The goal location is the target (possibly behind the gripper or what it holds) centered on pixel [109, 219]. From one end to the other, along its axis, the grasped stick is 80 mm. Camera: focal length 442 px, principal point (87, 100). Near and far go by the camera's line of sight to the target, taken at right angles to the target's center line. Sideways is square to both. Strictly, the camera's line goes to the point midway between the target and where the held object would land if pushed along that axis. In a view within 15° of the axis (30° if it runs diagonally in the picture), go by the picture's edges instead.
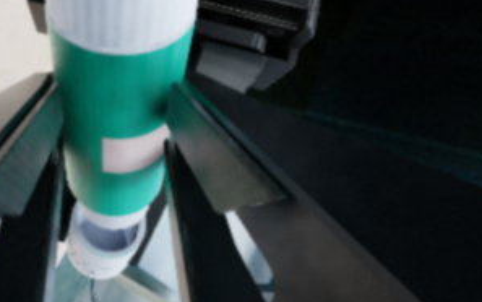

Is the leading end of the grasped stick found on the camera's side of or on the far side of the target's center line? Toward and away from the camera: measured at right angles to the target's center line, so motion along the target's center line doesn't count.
camera's side
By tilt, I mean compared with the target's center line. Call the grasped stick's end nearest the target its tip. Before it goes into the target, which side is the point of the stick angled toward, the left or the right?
It's angled toward the right.
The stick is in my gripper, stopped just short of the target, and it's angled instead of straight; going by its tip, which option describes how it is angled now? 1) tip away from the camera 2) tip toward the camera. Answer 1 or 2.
2
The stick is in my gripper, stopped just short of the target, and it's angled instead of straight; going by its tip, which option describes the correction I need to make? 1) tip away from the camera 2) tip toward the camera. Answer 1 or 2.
1
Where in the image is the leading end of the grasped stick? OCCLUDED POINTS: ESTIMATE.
(113, 194)
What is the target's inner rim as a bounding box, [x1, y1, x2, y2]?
[76, 188, 141, 252]
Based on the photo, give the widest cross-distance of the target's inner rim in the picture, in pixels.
66
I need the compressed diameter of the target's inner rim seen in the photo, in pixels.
62
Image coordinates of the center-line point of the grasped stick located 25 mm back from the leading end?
(115, 144)
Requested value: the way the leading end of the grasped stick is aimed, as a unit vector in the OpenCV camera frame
[0.03, 0.63, 0.78]
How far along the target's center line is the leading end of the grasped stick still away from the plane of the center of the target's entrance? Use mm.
27.3 mm
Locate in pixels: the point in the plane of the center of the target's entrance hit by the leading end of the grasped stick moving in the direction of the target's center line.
(101, 227)
